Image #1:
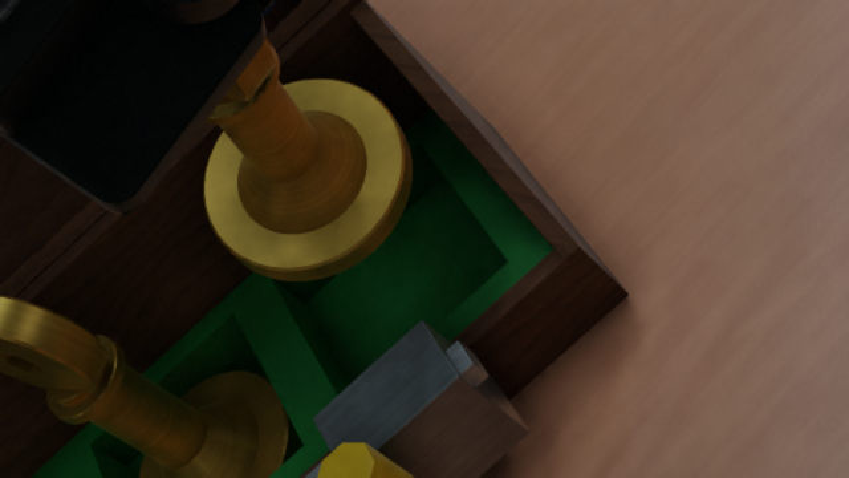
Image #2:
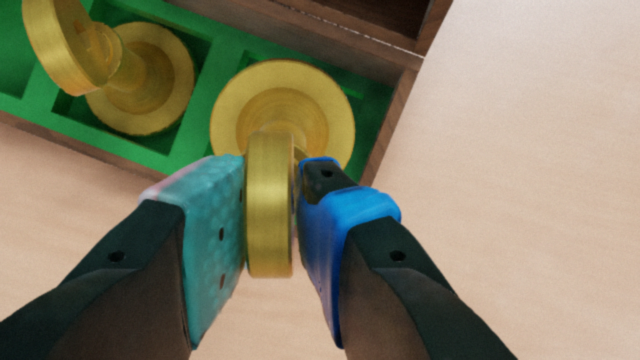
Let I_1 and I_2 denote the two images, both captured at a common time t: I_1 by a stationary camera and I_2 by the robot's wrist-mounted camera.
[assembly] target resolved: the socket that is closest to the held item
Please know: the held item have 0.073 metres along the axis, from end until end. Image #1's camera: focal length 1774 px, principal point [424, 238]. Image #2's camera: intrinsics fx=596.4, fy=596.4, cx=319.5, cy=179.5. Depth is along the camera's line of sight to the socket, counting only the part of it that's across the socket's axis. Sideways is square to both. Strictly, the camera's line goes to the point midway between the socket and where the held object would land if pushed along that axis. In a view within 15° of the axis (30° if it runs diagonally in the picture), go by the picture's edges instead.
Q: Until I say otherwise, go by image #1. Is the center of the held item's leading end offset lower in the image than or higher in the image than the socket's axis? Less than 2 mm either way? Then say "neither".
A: higher

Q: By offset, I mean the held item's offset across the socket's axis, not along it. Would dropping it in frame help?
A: Yes

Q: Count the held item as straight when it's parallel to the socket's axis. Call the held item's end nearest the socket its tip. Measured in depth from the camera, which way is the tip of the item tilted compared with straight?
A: Away from the camera

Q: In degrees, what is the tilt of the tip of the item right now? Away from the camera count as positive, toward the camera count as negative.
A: +19.1°

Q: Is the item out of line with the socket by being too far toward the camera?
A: Yes

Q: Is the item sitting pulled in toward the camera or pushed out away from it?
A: Pulled in toward the camera, 1 mm.
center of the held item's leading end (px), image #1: [312, 184]
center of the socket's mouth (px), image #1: [383, 270]
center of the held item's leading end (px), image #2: [283, 128]
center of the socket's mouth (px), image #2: [280, 132]
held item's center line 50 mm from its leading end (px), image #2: [274, 188]
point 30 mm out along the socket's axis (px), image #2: [270, 122]
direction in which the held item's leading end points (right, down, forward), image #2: [-0.02, -0.33, 0.95]
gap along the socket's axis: 30 mm
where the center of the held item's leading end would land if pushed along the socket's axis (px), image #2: [292, 137]
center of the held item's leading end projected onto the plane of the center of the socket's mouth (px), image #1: [399, 258]

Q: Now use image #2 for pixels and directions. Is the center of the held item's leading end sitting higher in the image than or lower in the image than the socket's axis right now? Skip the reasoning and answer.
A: lower
